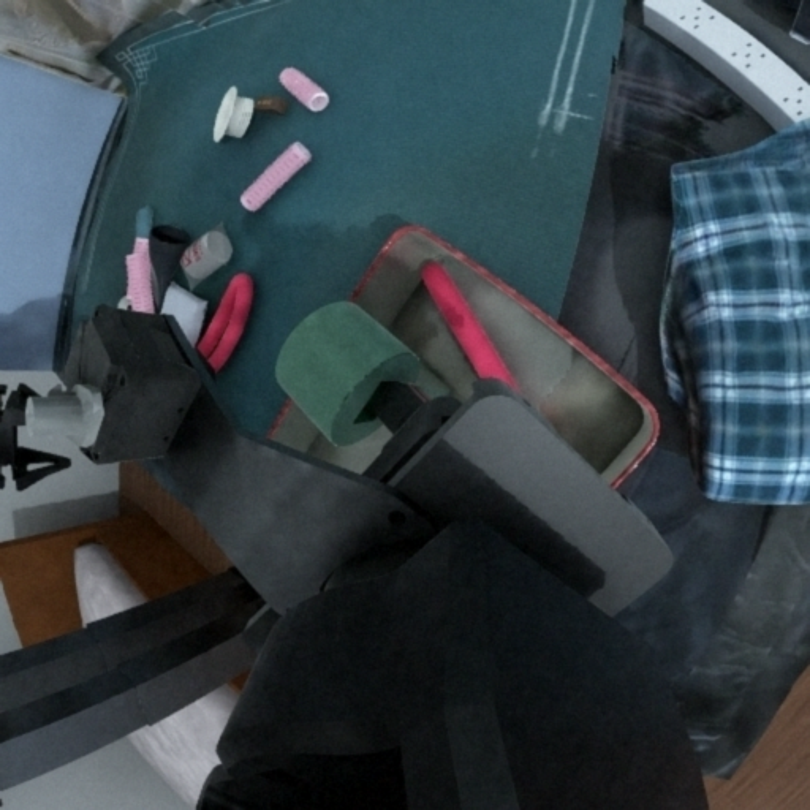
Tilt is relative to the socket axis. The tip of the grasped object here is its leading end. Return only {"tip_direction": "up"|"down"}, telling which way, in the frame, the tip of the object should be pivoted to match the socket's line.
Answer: {"tip_direction": "down"}
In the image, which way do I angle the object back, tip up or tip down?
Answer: Tip down
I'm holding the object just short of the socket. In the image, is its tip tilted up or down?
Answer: Up
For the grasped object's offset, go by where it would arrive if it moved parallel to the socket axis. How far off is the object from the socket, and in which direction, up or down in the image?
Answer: 7.7 mm up
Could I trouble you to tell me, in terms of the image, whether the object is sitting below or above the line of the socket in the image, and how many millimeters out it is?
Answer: Above, 7.7 mm
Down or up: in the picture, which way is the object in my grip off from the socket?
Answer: up
